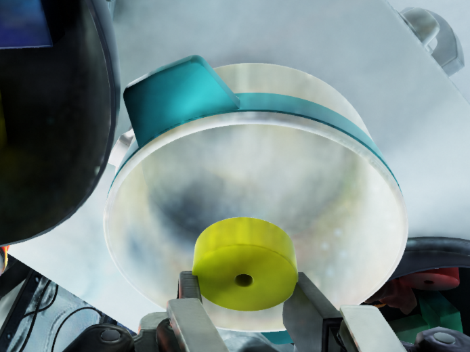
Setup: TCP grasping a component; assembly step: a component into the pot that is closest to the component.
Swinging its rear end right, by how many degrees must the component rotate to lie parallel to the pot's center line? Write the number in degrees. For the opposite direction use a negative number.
0
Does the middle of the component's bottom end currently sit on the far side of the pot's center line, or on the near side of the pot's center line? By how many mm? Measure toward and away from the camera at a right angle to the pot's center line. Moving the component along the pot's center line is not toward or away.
13.2 mm to the near side
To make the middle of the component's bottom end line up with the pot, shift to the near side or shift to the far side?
Far side
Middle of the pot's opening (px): [246, 246]
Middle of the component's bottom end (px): [243, 252]
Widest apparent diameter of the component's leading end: 100 px
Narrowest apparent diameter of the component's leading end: 67 px
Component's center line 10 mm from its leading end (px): [243, 273]
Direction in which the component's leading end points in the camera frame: [0.15, -0.62, 0.77]
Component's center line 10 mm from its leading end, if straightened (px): [244, 272]
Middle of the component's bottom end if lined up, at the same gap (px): [246, 275]
